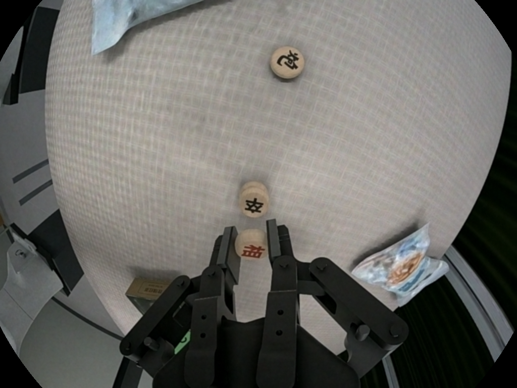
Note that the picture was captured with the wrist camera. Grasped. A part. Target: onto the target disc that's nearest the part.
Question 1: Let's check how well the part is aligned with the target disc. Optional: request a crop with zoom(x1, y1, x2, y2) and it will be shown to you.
zoom(200, 180, 300, 280)
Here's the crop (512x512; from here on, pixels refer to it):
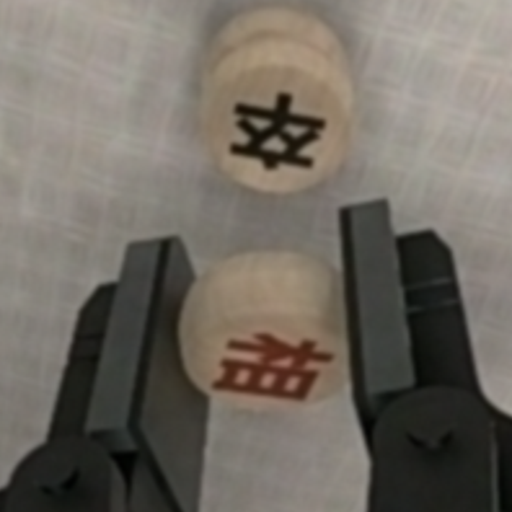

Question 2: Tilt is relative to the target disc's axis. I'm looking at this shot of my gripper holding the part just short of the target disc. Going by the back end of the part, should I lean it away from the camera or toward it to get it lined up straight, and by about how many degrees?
Toward the camera, 11°

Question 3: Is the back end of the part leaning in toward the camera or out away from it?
away

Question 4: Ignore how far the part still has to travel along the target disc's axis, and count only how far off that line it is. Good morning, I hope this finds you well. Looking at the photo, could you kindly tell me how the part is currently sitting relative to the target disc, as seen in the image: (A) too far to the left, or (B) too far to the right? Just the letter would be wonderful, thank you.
B

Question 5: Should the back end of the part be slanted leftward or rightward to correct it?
It should be slanted leftward.

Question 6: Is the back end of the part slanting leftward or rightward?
It slants rightward.

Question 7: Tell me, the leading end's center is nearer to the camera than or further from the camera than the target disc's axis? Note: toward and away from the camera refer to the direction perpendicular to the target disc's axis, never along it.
Further
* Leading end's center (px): (271, 302)
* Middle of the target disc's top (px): (276, 132)
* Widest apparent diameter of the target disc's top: 152 px
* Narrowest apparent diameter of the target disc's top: 130 px
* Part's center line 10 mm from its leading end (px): (273, 361)
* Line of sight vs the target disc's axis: 30°
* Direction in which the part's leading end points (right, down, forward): [-0.04, -0.62, 0.79]
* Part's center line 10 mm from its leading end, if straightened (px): (267, 351)
